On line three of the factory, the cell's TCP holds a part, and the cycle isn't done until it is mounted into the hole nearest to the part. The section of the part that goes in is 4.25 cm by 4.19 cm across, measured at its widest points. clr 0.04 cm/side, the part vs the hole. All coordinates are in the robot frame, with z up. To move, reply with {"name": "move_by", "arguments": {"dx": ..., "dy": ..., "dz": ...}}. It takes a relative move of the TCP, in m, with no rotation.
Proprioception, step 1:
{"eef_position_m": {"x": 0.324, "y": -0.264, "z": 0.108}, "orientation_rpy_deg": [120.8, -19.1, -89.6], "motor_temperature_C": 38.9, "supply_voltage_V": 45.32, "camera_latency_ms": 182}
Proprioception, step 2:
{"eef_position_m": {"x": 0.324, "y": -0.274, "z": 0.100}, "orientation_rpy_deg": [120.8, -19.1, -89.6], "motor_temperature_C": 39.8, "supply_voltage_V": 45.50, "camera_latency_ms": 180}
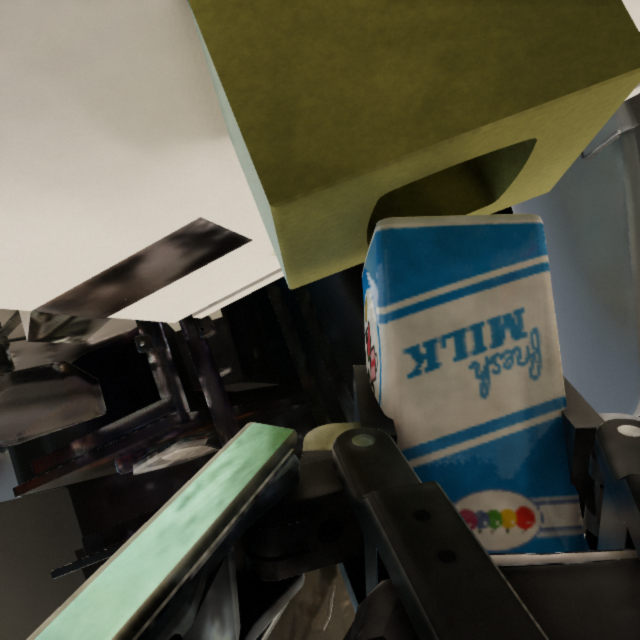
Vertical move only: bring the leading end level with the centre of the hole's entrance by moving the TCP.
{"name": "move_by", "arguments": {"dx": 0.000, "dy": 0.000, "dz": -0.010}}

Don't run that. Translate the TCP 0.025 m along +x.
{"name": "move_by", "arguments": {"dx": 0.025, "dy": 0.000, "dz": 0.000}}

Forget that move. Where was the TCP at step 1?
{"x": 0.324, "y": -0.264, "z": 0.108}

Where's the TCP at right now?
{"x": 0.324, "y": -0.274, "z": 0.100}
